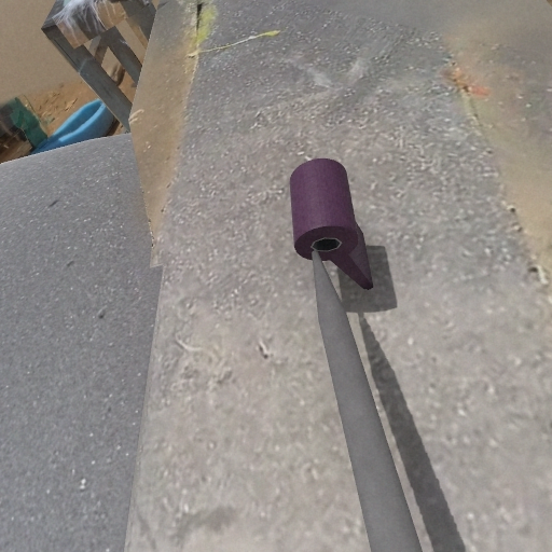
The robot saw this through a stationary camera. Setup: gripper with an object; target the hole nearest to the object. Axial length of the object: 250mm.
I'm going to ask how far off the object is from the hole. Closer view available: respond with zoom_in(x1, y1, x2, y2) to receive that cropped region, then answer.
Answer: zoom_in(240, 230, 380, 370)
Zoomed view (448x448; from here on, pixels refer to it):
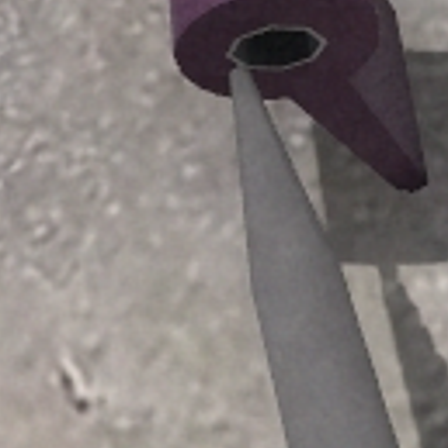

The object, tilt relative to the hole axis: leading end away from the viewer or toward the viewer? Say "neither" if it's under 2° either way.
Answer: Away

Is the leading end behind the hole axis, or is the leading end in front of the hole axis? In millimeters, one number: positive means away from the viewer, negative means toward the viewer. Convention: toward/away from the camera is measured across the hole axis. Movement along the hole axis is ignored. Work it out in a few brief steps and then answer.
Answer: Leading end at [239, 72], hole at [276, 48]
Gap along the axis ≈ 1.4 mm
Pushed straight in, it lands at [238, 61]
Its miss has a component of 7.6 px away from the viewer
Scale that way ≈ 5.27 px/mm
Offset = 7.6 / 5.27 = 1.4 mm
=> 1.4

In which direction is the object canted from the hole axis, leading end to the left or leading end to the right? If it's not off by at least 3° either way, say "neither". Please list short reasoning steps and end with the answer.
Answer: Leading end at [239, 72]
30 mm back along its center line: [308, 328]
If it were straight, that would be at [269, 358]
The difference has a component of 42.3 px to the right
At about 11.72 px/mm, that's 42.3 / 11.72 = 3.6 mm
Its rear end leans asin(3.6 / 30) = 7° that way, so its leading end points to the left
=> Left

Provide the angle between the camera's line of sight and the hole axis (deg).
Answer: 57°

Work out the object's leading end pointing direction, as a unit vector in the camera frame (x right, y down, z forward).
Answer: [-0.12, -0.77, 0.63]
